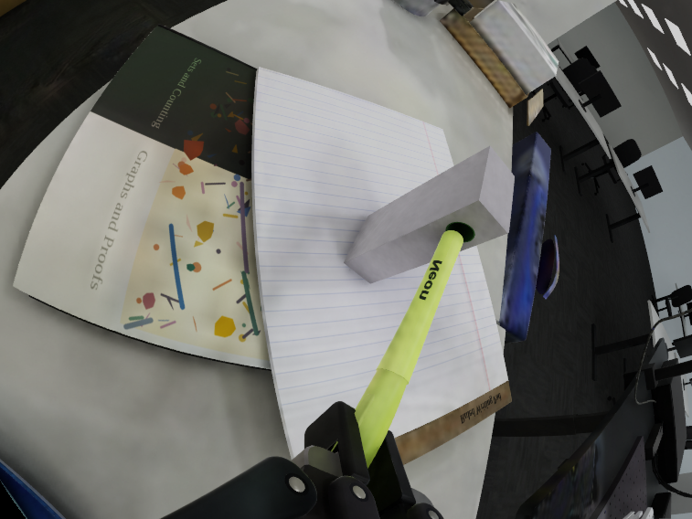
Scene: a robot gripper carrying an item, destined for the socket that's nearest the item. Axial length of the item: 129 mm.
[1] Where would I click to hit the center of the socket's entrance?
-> (460, 232)
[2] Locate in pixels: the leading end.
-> (454, 236)
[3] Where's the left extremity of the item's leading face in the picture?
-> (444, 232)
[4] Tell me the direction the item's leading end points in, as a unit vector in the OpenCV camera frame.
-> [0.37, -0.66, 0.65]
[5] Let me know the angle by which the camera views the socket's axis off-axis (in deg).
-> 48 degrees
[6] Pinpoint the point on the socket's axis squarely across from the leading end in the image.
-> (459, 235)
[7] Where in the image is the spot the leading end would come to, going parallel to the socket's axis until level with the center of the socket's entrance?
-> (454, 233)
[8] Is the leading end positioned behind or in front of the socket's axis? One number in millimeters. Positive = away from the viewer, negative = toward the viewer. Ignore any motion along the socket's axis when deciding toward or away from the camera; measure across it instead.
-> 1.5
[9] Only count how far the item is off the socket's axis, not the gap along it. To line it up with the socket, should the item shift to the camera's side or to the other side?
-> the camera's side
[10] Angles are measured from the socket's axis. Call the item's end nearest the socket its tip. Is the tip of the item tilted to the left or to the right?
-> The tip is tilted to the right.
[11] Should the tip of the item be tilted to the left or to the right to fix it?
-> The tip should be tilted to the left.
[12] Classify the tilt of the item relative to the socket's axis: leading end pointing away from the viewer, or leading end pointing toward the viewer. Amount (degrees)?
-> Away, 1 degree
